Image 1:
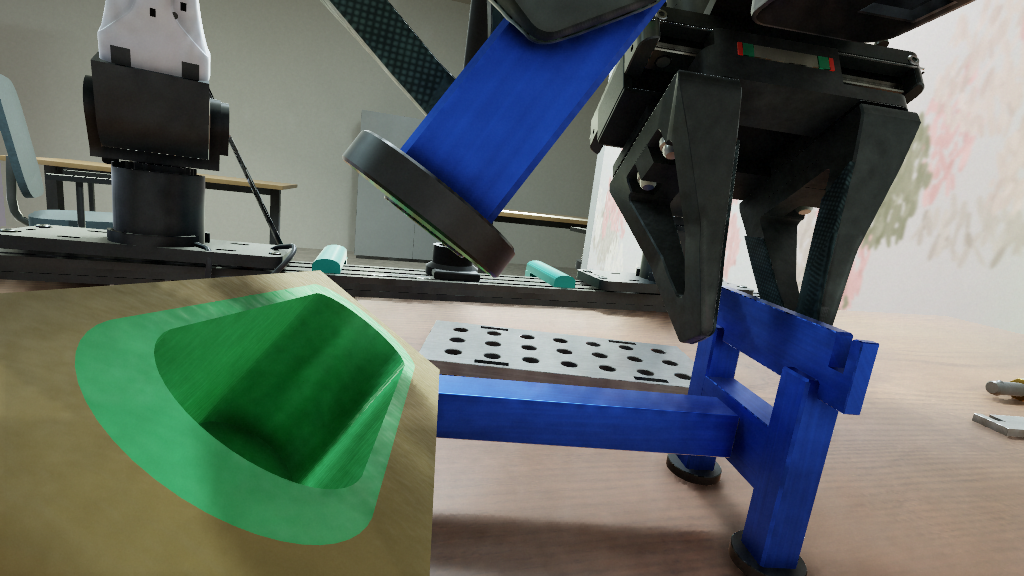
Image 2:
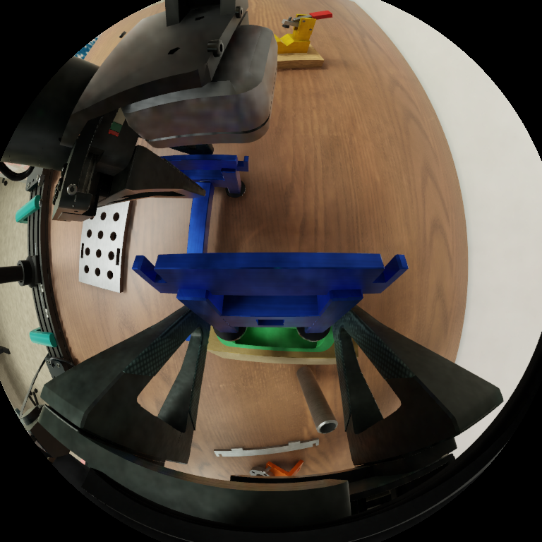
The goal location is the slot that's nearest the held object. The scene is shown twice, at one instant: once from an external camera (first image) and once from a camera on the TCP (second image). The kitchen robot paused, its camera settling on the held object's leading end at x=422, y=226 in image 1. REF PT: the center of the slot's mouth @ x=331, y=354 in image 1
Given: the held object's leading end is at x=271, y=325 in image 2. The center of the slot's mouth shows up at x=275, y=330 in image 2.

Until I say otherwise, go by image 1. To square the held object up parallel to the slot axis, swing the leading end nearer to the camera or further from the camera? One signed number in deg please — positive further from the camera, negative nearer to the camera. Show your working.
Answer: Leading end at x=422, y=226
30 mm back along its center line: x=530, y=89
If it were straight, that would be at x=537, y=98
The difference has a component of 0.9 px nearer to the camera
At about 2.22 px/mm, that's 0.9 / 2.22 = 0.4 mm
Its rear end leans asin(0.4 / 30) = 1° that way, so its leading end points further from the camera
=> -1

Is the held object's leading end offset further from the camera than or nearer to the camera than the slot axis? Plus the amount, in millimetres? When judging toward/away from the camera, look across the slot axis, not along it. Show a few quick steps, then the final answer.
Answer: Image 1: leading end at x=422, y=226, slot at x=331, y=354
Image 2: leading end at x=271, y=325, slot at x=275, y=330
Let g be the gap along the axis, d the offset away from image 1's camera, and s the offset to the right in image 1
s ≈ -2.9 mm
In image 1 it looks 25.4 mm out along the axis: 0.96 g + 0.28 d + 0.01 s = 25.4
In image 2 it looks -2.2 mm across the axis (right is positive): -1.0 d + 0.04 s = -2.2
Solving: g = 25.9 mm, d = 2.1 mm
=> further, 2.1 mm

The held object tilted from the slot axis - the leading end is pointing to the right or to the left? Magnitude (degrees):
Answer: right, 4 degrees

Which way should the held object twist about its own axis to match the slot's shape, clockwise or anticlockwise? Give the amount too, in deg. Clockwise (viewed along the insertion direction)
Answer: clockwise, 4 degrees
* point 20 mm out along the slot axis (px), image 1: x=412, y=263
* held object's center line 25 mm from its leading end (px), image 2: x=270, y=315
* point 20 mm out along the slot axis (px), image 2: x=275, y=323
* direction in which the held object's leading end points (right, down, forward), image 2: [0.02, 0.46, 0.89]
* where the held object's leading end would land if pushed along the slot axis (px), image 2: x=272, y=334
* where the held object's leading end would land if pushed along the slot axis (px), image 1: x=320, y=340

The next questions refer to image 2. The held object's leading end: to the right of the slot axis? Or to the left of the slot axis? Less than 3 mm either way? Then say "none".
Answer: none

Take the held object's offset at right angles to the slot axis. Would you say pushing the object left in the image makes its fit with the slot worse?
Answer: Yes
